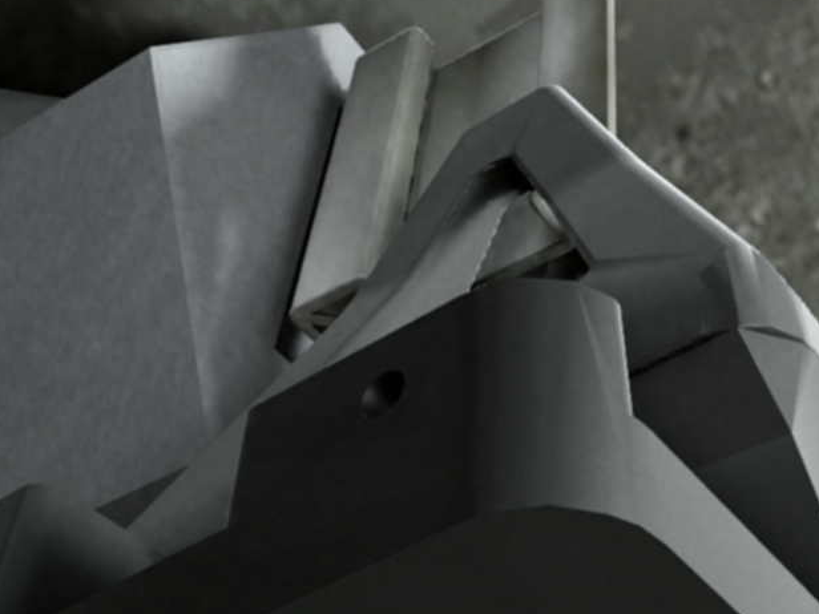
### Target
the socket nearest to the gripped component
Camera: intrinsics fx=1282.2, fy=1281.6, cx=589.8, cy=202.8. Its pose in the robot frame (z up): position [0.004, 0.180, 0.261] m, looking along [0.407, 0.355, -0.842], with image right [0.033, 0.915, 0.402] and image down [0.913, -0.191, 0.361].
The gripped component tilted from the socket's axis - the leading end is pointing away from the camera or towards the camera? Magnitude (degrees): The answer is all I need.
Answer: Away, 2°
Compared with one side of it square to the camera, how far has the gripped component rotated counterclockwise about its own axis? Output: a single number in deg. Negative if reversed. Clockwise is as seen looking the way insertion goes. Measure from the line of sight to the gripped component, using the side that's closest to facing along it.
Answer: +35
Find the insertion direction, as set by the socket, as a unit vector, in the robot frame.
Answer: [0.48, -0.75, -0.46]
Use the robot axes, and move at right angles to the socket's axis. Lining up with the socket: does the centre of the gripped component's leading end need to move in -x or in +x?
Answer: +x
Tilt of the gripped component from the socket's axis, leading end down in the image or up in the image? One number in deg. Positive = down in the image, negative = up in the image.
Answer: 0
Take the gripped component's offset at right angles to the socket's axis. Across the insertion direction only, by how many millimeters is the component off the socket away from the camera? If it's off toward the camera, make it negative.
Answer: -4 mm
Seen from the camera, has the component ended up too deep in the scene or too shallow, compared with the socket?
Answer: Too shallow
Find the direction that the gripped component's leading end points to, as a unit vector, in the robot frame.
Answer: [0.49, -0.73, -0.49]
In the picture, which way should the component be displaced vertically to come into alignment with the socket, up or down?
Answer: Down
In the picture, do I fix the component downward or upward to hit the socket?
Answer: Fix it downward in the picture.
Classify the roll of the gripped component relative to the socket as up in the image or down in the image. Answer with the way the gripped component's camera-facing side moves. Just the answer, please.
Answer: Down
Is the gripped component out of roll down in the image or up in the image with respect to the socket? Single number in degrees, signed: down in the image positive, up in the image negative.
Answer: +2
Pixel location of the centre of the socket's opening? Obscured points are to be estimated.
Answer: (409, 315)
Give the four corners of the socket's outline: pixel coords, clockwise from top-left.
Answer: (339, 104), (504, 292), (486, 548), (274, 348)
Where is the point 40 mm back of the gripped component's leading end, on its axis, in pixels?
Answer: (648, 168)
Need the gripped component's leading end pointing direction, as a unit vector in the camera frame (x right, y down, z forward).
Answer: [-0.84, 0.41, 0.35]
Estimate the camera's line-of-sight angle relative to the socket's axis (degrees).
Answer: 62°
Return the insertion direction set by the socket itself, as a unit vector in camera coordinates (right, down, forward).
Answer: [-0.85, 0.42, 0.31]
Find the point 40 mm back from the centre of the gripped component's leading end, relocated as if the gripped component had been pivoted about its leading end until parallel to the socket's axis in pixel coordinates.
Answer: (650, 165)
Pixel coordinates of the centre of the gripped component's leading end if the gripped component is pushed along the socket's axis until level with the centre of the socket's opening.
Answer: (385, 295)
